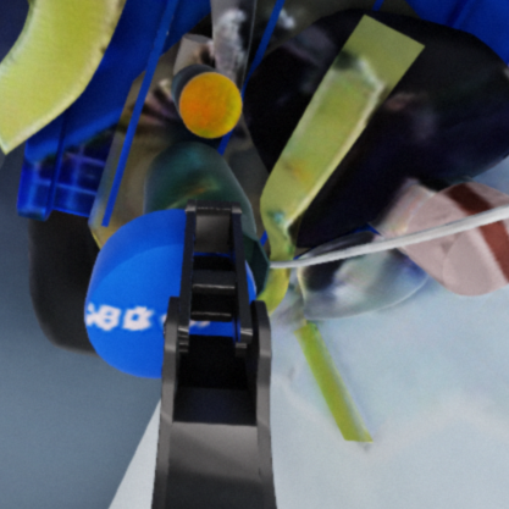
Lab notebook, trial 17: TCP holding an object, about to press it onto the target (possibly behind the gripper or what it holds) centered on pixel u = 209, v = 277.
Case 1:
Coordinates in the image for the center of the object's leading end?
[170, 276]

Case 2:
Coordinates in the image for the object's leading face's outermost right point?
[242, 259]

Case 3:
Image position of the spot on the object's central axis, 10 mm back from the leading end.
[172, 289]

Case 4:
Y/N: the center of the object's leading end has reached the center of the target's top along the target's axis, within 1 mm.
no

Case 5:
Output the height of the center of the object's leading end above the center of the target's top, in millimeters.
8.7

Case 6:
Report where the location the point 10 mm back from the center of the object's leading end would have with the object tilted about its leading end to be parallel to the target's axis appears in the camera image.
[171, 290]

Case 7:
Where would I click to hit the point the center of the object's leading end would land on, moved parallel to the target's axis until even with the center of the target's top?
[169, 265]

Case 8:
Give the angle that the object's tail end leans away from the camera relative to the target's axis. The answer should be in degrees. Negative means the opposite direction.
-1

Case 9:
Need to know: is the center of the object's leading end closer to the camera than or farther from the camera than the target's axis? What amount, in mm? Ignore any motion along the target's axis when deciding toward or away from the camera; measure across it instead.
13.2 mm closer

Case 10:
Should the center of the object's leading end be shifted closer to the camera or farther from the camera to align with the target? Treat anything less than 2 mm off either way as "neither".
farther

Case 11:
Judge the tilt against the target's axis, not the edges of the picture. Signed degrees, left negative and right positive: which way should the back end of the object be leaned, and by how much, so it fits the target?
-3°

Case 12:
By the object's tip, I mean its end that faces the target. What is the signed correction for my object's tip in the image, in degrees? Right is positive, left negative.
3°

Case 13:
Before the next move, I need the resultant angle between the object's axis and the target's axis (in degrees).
3
